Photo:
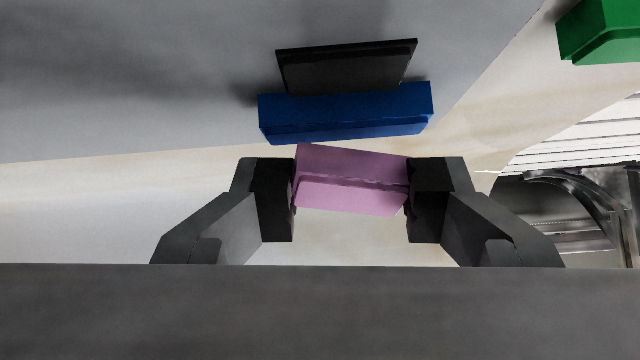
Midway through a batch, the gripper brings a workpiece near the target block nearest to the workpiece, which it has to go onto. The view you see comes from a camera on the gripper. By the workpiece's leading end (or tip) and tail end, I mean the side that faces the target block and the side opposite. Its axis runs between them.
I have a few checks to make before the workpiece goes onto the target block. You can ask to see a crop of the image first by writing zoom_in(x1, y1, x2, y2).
zoom_in(210, 0, 550, 340)
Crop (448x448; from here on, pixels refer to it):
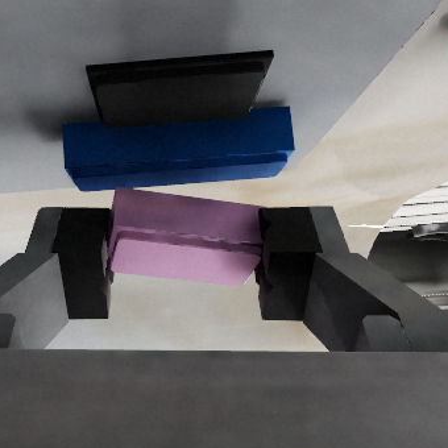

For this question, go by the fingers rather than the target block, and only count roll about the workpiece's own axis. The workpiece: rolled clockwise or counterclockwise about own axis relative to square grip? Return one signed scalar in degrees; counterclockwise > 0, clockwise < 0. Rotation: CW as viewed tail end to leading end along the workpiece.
-13

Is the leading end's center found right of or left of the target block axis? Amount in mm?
0 mm

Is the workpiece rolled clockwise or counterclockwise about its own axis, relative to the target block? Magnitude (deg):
12° clockwise

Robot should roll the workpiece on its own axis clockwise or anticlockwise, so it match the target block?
anticlockwise

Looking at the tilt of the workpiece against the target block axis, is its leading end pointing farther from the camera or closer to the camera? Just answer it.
Farther

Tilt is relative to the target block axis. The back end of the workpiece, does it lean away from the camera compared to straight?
No

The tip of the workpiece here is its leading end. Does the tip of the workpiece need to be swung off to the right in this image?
No.

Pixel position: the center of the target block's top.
(179, 177)

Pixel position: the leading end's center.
(183, 218)

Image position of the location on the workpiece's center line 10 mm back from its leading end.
(184, 257)

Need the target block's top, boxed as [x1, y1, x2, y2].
[70, 160, 290, 193]

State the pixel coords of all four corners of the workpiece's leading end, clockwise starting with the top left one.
(115, 186), (266, 206), (243, 246), (106, 229)

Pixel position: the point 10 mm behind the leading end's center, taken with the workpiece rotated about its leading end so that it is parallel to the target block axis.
(187, 264)

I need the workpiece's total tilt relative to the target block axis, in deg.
26
